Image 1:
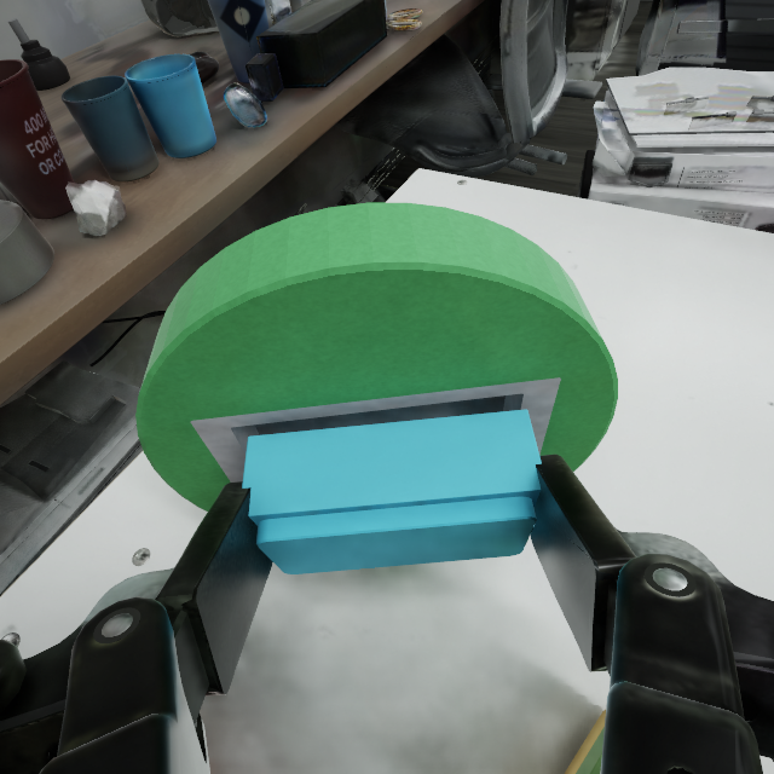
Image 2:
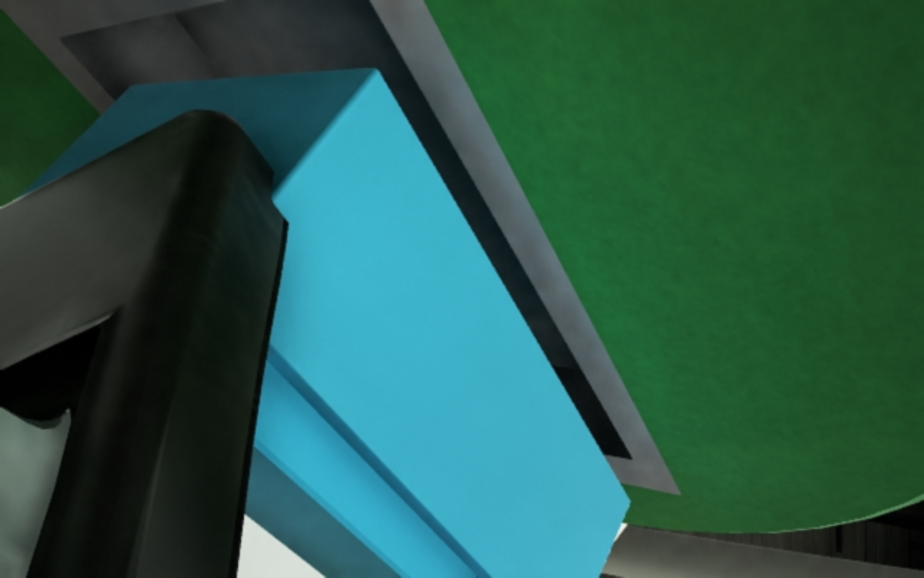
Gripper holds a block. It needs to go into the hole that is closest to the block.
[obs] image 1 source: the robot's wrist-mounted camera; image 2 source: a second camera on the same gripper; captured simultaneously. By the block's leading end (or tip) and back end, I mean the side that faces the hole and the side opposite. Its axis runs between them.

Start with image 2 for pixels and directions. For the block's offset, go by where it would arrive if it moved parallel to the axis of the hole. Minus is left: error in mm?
5 mm

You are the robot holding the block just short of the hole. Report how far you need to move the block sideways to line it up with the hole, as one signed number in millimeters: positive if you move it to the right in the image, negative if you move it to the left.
-5 mm

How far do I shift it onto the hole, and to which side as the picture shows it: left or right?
5 mm to the left

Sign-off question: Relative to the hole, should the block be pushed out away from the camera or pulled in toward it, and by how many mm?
Out away from the camera, 2 mm

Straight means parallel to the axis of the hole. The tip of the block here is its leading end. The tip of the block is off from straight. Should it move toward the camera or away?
away

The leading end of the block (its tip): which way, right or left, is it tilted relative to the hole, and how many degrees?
Right, 4°

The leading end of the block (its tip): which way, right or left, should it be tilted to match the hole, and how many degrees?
Left, 4°

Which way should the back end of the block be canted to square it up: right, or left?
It should be canted right.
